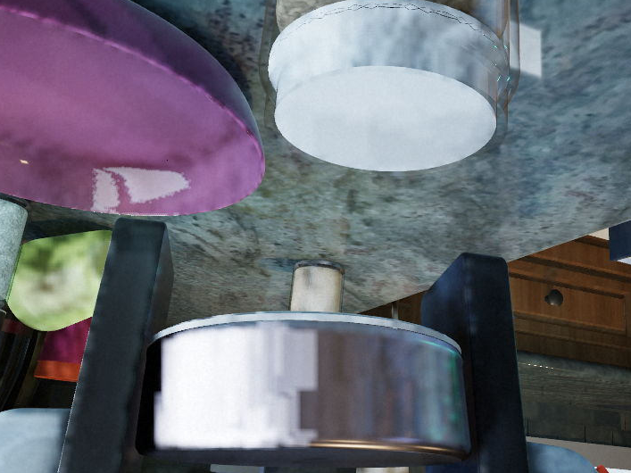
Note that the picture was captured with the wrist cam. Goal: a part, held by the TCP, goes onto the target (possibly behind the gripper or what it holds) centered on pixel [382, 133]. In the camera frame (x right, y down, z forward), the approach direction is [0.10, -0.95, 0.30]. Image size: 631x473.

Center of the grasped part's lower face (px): (304, 353)
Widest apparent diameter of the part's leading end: 313 px
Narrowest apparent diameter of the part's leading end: 71 px
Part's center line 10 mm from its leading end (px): (303, 425)
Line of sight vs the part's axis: 78°
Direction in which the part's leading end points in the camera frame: [0.01, -0.92, 0.40]
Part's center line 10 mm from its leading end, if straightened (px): (297, 425)
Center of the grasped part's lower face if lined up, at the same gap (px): (366, 361)
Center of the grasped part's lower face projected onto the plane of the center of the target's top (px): (328, 121)
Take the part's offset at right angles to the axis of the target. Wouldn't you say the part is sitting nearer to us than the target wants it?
Yes
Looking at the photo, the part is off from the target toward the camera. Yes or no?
Yes
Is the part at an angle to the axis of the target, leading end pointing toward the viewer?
No
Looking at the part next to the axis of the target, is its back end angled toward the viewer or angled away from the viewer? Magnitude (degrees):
Toward, 6°
